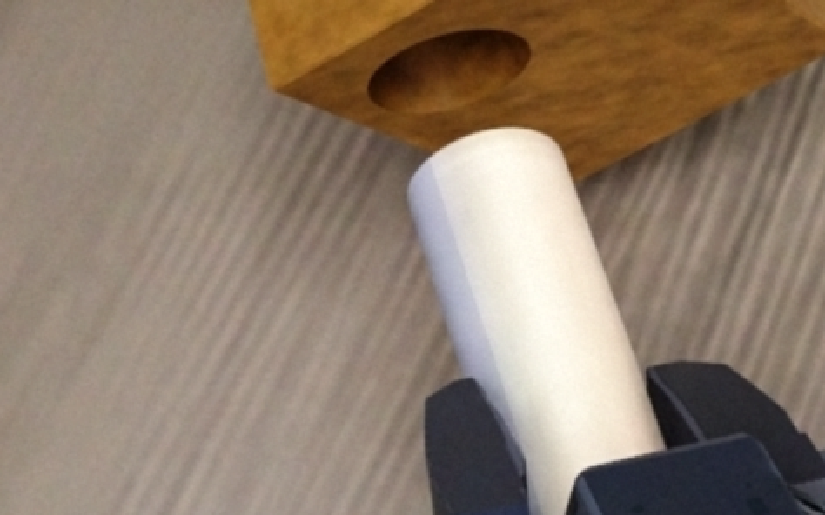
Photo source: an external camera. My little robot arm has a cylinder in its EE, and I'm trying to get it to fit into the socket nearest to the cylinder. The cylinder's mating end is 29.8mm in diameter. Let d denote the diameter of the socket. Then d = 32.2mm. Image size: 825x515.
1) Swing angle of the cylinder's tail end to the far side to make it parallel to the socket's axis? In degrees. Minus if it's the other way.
9

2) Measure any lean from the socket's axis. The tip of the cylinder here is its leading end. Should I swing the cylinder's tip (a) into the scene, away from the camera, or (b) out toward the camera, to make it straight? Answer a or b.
b

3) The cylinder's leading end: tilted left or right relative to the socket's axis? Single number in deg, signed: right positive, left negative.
-2

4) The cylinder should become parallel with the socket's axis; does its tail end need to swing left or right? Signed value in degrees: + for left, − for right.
2

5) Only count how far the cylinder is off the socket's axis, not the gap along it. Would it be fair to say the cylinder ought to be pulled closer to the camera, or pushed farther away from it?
pushed

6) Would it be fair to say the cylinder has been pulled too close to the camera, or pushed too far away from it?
pulled
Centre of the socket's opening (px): (449, 72)
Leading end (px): (484, 175)
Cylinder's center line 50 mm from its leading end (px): (560, 406)
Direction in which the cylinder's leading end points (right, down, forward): [-0.25, -0.82, 0.52]
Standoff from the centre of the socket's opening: 28.4 mm
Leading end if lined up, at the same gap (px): (485, 204)
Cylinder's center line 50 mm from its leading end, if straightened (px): (553, 427)
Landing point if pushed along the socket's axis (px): (447, 40)
